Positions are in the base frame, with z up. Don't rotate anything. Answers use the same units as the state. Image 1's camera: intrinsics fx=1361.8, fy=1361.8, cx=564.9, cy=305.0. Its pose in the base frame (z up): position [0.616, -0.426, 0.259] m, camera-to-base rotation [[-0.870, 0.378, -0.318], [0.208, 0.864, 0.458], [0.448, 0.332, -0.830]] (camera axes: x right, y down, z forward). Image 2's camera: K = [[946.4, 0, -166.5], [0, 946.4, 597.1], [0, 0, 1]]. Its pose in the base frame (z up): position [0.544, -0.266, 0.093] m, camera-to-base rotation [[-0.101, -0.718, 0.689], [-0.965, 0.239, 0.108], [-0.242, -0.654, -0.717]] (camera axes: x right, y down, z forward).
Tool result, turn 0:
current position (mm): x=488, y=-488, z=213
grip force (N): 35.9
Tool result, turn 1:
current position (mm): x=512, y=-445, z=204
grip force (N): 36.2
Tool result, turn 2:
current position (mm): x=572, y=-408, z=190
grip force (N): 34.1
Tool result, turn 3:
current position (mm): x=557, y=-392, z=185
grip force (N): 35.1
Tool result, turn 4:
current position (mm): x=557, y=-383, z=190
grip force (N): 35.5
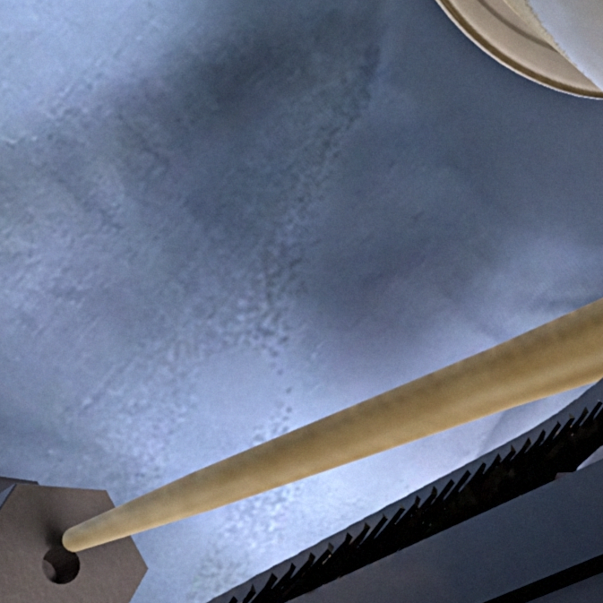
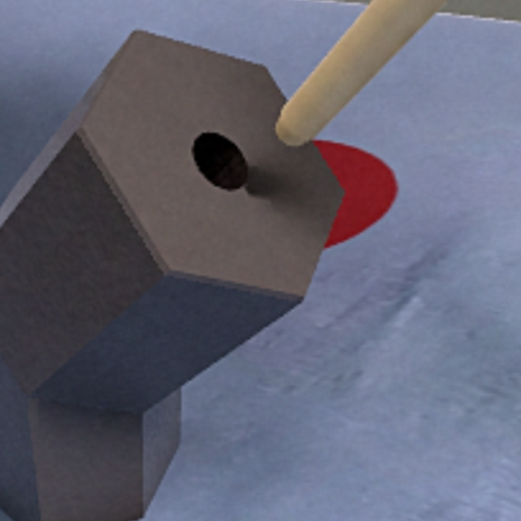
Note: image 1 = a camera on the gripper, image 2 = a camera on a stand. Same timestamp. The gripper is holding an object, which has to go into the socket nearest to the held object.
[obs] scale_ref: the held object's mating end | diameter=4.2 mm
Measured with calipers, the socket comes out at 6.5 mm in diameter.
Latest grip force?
35.5 N
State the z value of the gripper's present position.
190
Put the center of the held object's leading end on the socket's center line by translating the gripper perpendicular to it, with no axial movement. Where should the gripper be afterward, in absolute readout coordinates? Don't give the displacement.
x=557, y=-381, z=192
